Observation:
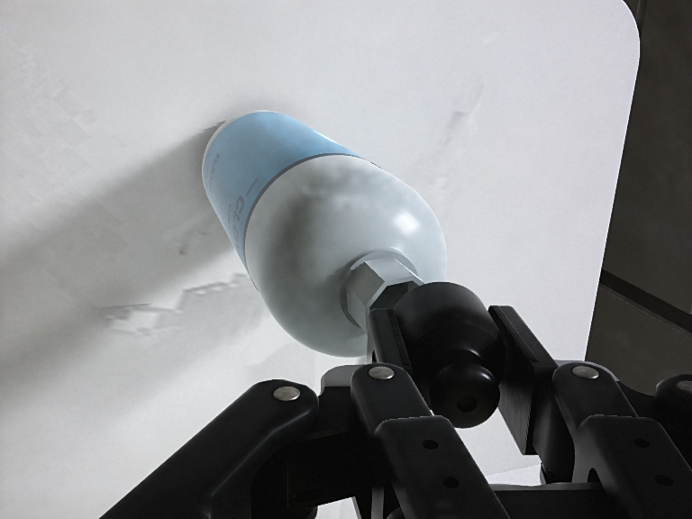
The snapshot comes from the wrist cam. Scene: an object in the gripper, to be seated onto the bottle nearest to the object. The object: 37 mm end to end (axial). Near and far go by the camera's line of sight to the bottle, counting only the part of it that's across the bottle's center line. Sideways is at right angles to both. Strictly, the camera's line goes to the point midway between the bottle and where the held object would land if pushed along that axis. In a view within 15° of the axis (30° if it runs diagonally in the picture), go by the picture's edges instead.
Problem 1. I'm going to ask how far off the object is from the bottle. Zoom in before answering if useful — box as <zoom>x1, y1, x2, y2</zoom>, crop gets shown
<zoom>260, 190, 580, 510</zoom>
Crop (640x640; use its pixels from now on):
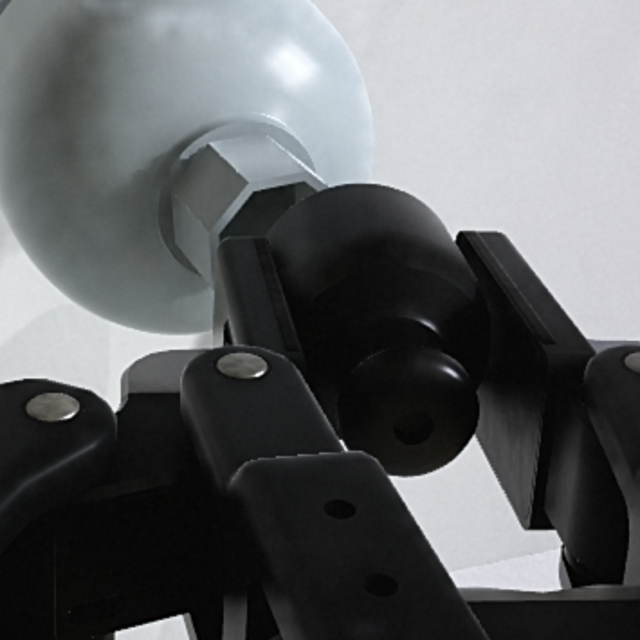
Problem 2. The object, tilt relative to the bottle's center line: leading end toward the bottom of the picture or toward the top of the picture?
up
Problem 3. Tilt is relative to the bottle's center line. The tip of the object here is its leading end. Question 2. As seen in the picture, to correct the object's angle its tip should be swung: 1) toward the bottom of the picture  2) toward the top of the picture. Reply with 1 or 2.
1
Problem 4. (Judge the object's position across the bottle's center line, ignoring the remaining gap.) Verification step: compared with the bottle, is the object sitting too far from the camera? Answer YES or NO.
YES
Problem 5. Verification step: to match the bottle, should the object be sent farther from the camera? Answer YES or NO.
NO
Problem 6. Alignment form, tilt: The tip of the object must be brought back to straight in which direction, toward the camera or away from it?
The tip must be brought back 10° toward the camera.
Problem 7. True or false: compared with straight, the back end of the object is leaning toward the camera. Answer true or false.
true
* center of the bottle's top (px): [281, 245]
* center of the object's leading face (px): [352, 273]
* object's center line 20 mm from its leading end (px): [382, 349]
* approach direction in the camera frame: [-0.32, -0.33, 0.89]
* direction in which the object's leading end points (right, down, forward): [-0.05, -0.36, 0.93]
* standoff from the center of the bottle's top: 8.9 mm
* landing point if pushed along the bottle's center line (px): [324, 246]
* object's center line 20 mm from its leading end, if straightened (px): [426, 343]
